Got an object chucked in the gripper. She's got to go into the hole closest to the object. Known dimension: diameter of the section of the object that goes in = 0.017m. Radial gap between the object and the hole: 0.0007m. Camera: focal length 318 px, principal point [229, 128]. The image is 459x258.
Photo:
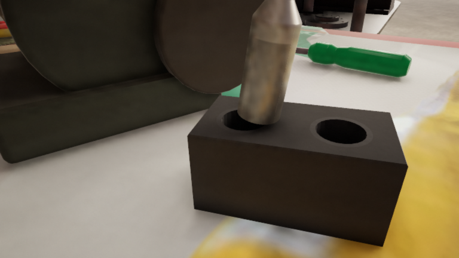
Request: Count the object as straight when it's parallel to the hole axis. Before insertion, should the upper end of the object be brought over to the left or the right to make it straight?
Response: left

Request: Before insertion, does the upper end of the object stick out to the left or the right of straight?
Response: right

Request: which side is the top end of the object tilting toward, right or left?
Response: right

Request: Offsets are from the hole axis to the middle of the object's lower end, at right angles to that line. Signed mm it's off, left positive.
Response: -5 mm

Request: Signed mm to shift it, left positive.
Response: 5 mm
